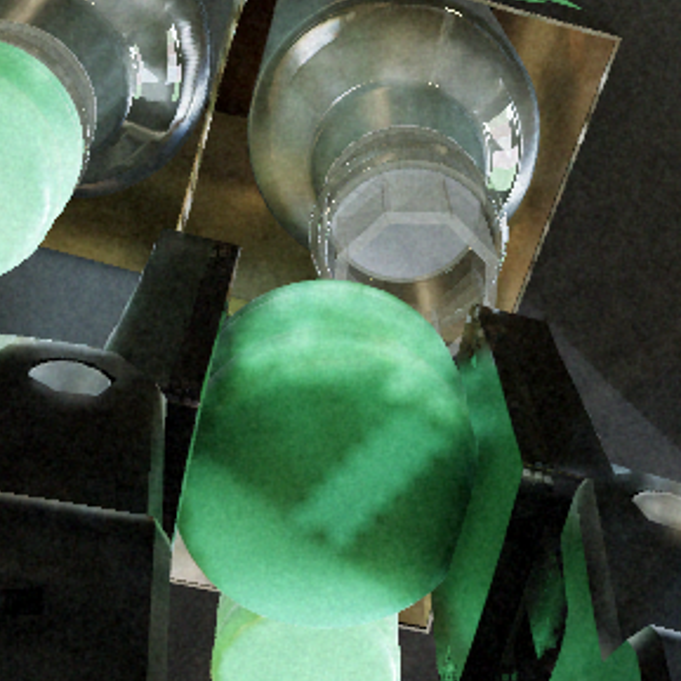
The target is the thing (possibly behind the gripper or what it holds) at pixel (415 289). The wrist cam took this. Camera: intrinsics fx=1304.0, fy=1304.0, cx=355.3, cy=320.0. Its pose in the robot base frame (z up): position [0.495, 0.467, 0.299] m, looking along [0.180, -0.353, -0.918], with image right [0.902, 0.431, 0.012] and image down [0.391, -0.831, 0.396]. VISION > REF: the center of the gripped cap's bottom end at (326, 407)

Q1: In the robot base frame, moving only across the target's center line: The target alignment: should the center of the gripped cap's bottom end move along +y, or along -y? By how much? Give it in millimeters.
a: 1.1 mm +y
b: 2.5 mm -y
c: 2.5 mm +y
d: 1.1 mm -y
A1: c

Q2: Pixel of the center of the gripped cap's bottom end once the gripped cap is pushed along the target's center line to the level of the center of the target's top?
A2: (329, 273)

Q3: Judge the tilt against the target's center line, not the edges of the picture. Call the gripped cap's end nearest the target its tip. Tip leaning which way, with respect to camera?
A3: Away from the camera.

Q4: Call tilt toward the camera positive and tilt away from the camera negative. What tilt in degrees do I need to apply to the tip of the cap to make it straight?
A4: +4°

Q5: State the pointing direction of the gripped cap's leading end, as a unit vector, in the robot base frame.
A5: [0.02, -0.07, -1.00]

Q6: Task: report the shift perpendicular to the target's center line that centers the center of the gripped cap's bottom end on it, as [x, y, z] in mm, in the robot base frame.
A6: [10.1, 2.5, 0.0]

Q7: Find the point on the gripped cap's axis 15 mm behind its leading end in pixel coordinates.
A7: (326, 479)

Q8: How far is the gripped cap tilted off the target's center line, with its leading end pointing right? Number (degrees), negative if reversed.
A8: -1

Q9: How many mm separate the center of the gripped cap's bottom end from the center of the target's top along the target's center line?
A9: 34.2 mm

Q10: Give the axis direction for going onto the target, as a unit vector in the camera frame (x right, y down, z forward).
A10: [-0.01, -0.40, 0.92]

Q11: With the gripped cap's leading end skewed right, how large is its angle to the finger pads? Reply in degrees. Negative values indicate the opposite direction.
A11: -1

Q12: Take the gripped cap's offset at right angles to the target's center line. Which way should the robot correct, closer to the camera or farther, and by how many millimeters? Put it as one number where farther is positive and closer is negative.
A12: +2.7 mm

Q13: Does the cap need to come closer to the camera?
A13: No.

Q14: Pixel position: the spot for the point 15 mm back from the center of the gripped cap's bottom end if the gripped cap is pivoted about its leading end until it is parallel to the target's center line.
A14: (325, 490)

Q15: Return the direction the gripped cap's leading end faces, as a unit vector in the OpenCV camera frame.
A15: [-0.02, -0.33, 0.94]
